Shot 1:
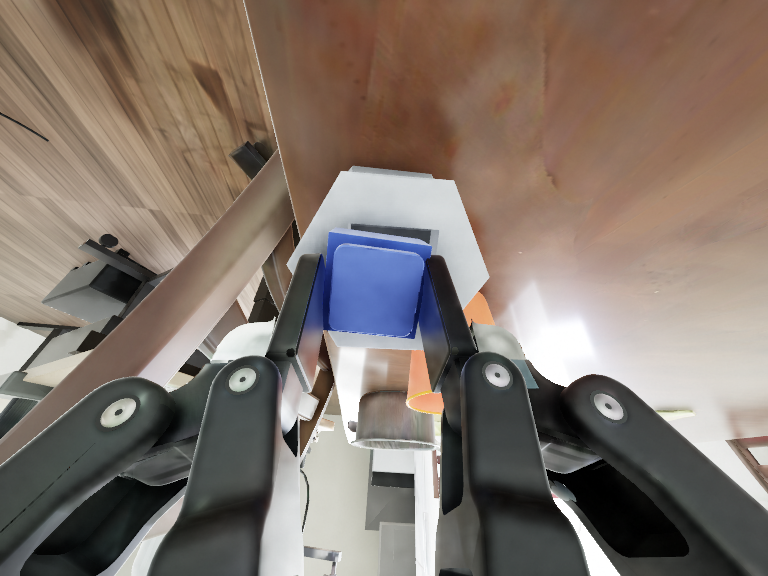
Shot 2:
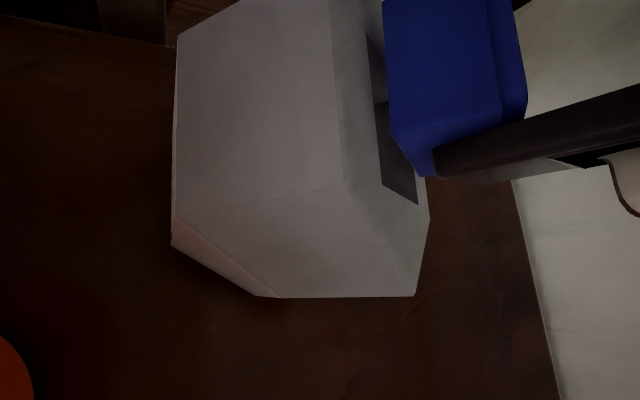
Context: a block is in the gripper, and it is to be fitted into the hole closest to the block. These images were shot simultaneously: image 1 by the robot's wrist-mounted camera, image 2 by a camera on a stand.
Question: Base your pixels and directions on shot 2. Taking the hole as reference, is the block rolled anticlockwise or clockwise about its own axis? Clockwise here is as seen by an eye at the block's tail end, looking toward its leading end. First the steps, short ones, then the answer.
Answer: Across its leading end, its midline runs from [397, 45] to [407, 160]
Matched to the hole, that would run from [396, 43] to [408, 161]
So it's rolled about 4° clockwise
=> Clockwise
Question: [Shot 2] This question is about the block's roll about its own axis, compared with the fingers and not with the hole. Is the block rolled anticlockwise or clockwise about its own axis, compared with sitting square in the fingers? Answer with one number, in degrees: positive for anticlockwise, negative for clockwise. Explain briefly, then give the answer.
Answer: Across its leading end, its midline runs from [397, 45] to [407, 160]
Square in the fingers, that would run from [396, 41] to [409, 162]
So it's rolled about 6° clockwise
=> -6
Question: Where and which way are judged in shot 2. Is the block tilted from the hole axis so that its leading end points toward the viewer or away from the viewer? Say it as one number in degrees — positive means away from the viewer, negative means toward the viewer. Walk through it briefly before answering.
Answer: If it were straight, the block would be seen about 80° from end-on
It's seen about 81° from end-on
Its tail end leans 81 - 80 = 1° away from the viewer, so its leading end points toward the viewer
=> -1
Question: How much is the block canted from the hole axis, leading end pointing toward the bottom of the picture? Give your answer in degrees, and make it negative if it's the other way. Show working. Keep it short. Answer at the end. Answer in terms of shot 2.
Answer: Leading end at [402, 100]
20 mm back along its center line: [493, 77]
If it were straight, that would be at [492, 74]
The difference has a component of 3.5 px toward the bottom of the picture
At about 4.67 px/mm, that's 3.5 / 4.67 = 0.7 mm
Its tail end leans asin(0.7 / 20) = 2° that way, so its leading end points toward the top of the picture
=> -2
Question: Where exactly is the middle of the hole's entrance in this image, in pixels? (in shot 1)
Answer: [390, 271]
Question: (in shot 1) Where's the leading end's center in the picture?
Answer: [373, 274]
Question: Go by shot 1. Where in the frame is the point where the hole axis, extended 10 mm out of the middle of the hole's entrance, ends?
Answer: [392, 278]
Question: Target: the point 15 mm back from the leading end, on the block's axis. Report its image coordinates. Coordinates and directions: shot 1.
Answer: [374, 285]
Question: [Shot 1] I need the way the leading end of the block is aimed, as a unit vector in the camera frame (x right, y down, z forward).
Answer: [-0.07, -0.28, 0.96]
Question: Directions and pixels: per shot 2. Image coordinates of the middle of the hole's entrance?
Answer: [395, 130]
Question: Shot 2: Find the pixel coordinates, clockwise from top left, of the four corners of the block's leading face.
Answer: [380, 0], [410, 78], [419, 177], [390, 134]
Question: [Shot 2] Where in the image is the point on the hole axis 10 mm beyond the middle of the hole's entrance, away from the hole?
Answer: [437, 119]
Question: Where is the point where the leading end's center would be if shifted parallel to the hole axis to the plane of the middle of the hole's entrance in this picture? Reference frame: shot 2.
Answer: [391, 103]
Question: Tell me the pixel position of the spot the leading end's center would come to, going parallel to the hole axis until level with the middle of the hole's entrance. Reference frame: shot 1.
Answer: [373, 273]
